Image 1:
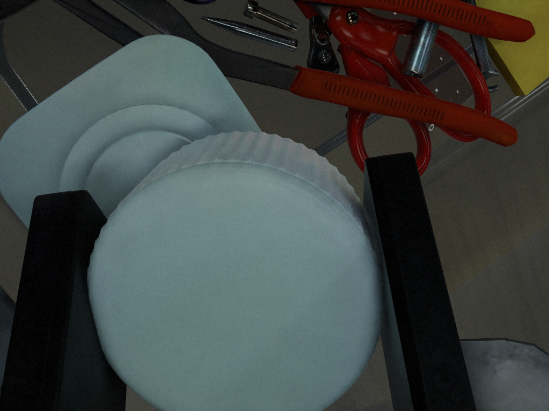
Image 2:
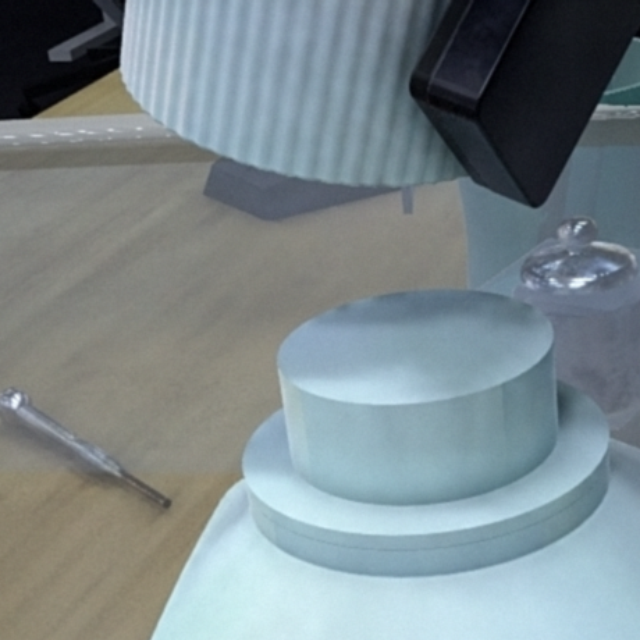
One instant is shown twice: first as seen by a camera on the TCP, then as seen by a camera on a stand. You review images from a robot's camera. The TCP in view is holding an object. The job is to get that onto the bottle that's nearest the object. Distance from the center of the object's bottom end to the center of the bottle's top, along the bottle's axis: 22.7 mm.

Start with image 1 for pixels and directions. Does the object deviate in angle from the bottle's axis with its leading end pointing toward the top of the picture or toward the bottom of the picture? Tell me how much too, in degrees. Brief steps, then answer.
Leading end at (247, 252)
20 mm back along its center line: (232, 308)
If it were straight, that would be at (277, 294)
The difference has a component of 13.2 px toward the bottom of the picture
At about 7.17 px/mm, that's 13.2 / 7.17 = 1.8 mm
Its back end leans asin(1.8 / 20) = 5° that way, so its leading end points toward the top of the picture
So: 5° up

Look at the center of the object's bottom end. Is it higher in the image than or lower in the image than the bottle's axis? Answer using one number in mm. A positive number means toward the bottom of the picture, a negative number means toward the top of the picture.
3.9
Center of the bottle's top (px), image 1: (157, 206)
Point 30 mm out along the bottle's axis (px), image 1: (167, 246)
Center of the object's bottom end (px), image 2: (322, 93)
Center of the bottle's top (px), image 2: (413, 342)
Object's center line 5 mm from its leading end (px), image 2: (330, 45)
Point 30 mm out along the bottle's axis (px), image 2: (384, 41)
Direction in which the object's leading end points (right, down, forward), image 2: [-0.15, 0.77, 0.62]
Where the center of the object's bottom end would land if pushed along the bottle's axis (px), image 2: (347, 303)
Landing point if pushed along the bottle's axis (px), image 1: (225, 221)

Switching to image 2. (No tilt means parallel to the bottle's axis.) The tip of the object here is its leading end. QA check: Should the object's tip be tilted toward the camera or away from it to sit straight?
The tip should be tilted 9° toward the camera.

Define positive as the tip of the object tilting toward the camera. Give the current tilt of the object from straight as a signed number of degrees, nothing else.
-9
